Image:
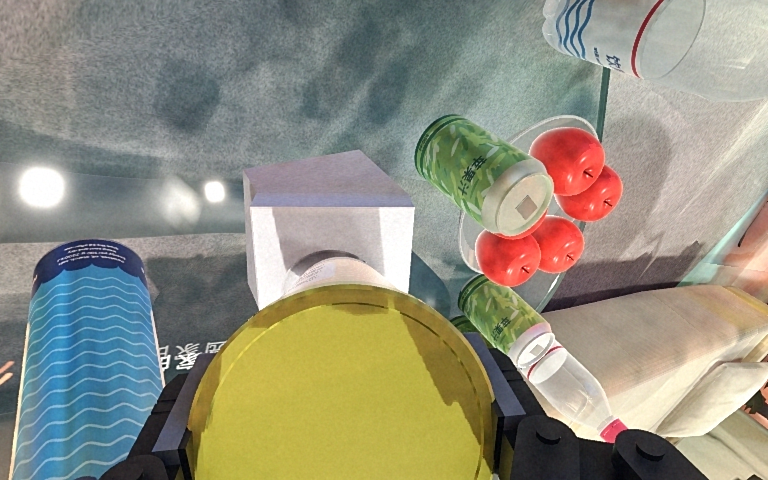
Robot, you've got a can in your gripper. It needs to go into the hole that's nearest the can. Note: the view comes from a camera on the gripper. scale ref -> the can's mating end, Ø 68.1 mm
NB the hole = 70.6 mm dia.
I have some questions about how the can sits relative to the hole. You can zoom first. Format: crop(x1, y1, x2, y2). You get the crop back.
crop(120, 60, 540, 480)
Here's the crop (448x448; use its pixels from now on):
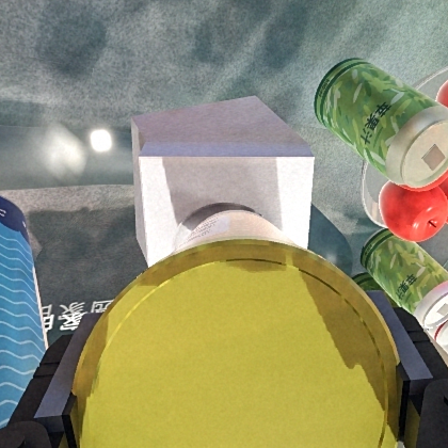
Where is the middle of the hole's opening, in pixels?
[225, 250]
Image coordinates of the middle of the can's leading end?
[235, 262]
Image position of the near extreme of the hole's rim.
[223, 202]
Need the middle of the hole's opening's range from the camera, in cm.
31.4 cm
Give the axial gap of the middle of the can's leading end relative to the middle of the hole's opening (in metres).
0.016 m
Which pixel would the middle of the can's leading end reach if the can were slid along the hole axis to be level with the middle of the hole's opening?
[235, 249]
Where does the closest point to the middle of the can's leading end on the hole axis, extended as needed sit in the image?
[225, 262]
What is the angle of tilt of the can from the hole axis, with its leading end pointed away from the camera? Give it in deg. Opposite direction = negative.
24
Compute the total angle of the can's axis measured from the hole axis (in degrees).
24°
